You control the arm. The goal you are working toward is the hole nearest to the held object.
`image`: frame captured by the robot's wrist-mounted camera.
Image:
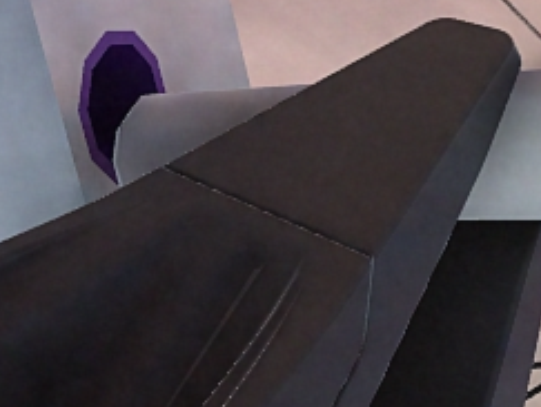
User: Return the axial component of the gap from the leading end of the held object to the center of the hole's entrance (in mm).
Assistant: 5.9 mm

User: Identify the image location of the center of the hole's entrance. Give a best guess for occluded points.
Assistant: [125, 106]

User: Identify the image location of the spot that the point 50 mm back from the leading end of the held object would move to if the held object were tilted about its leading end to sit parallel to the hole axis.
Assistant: [511, 137]

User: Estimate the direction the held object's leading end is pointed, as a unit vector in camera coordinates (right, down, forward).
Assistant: [-0.87, 0.10, 0.48]

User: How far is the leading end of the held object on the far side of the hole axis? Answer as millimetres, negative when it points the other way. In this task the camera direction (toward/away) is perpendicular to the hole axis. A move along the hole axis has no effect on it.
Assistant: -5.8

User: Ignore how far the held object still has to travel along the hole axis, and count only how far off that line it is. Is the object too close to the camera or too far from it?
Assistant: Too close

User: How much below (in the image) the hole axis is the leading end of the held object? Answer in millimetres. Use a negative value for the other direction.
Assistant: 6.9

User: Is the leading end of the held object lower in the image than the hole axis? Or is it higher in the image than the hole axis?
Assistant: lower

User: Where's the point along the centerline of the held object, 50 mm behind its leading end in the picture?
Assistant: [509, 143]

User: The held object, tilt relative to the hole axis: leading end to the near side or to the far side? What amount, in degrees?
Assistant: far side, 1 degree

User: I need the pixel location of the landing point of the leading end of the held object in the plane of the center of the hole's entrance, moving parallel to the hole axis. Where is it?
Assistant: [104, 158]

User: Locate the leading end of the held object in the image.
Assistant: [141, 156]

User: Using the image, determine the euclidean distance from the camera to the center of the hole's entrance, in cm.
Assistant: 16.5 cm
